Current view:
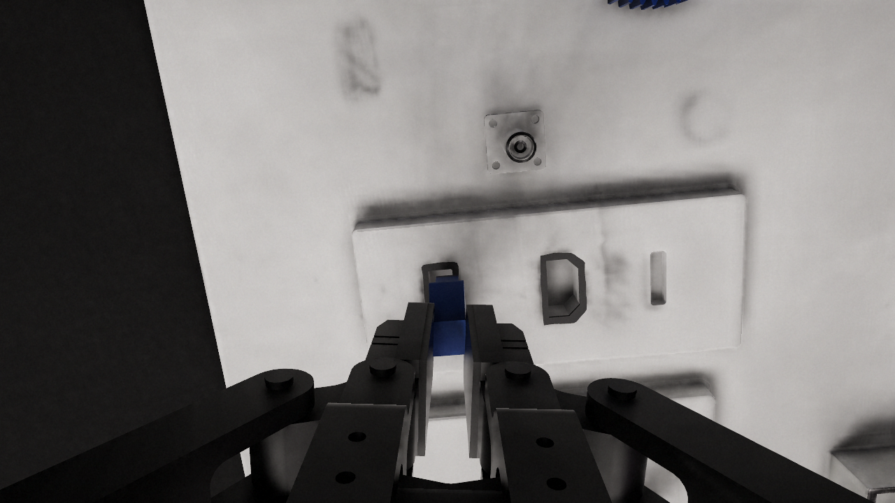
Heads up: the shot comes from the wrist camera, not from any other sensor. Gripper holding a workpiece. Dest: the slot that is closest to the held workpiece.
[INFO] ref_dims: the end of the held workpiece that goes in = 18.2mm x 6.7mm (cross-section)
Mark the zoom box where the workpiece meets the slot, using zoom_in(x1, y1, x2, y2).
zoom_in(390, 220, 520, 350)
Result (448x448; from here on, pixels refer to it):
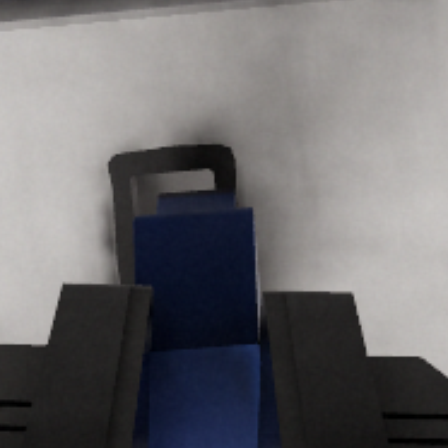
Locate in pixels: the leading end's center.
(205, 290)
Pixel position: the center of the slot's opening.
(181, 275)
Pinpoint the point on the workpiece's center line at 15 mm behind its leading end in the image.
(203, 354)
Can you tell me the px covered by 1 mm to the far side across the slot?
10.6
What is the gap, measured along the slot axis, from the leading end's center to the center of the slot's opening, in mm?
3.8 mm
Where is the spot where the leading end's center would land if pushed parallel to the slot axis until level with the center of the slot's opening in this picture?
(205, 275)
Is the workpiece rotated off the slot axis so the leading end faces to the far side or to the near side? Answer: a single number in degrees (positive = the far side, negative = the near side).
1
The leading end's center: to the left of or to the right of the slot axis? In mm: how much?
right, 2.1 mm
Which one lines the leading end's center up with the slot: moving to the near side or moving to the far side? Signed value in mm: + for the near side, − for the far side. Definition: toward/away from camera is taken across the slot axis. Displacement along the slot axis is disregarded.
0.0
